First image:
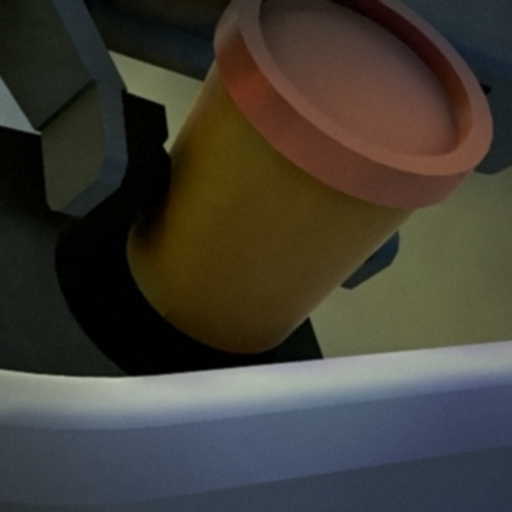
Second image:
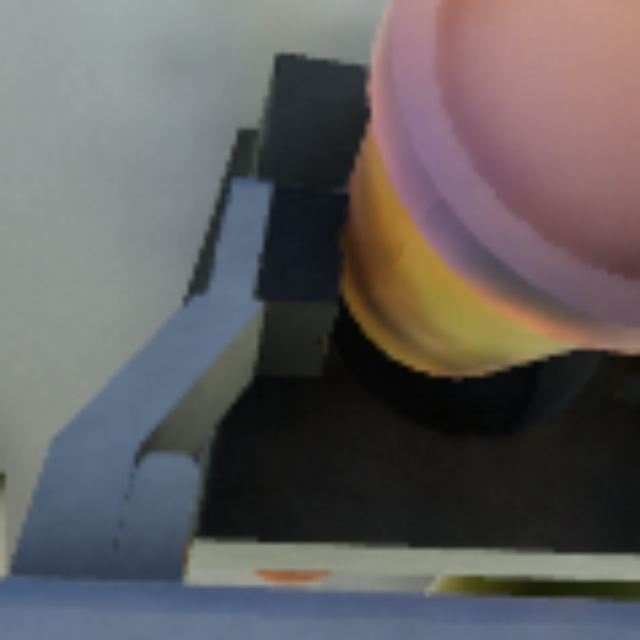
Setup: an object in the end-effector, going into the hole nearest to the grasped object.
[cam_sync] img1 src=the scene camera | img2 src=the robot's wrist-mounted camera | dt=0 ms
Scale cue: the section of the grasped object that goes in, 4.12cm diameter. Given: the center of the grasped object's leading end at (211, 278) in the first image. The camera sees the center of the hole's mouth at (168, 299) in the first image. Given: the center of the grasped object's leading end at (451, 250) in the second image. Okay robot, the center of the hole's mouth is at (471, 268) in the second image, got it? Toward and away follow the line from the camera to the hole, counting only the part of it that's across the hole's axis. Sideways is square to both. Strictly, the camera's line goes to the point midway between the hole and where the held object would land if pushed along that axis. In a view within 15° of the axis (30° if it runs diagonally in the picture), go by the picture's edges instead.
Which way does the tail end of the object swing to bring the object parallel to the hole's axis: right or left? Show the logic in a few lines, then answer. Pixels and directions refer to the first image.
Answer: Leading end at (211, 278)
50 mm back along its center line: (353, 86)
If it were straight, that would be at (369, 94)
The difference has a component of 17.3 px left
At about 6.05 px/mm, that's 17.3 / 6.05 = 2.9 mm
Its tail end leans asin(2.9 / 50) = 3° that way, so its leading end points right
So: Right

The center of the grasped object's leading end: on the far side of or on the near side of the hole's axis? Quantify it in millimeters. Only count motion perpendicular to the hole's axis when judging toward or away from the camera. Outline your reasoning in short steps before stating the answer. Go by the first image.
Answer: The first image: leading end at (211, 278), hole at (168, 299)
The second image: leading end at (451, 250), hole at (471, 268)
Let g be the gap along the axis, d the offset away from the first image's camera, and s the offset to the right in the first image
s ≈ 3.5 mm
In the first image it looks 8.0 mm out along the axis: 0.79 g + 0.62 d = 8.0
In the second image it looks 0.0 mm out along the axis: 0.43 g - 0.9 d + 0.09 s = 0.0
Solving: g = 7.2 mm, d = 3.8 mm
So: Far side, 3.8 mm

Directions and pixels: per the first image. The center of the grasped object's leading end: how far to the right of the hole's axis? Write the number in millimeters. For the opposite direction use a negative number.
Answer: 3.5
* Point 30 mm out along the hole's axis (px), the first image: (256, 195)
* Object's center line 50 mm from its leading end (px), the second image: (607, 93)
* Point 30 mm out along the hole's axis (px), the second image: (538, 188)
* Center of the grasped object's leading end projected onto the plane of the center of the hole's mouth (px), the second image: (438, 267)
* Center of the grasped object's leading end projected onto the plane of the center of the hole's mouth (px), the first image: (191, 302)
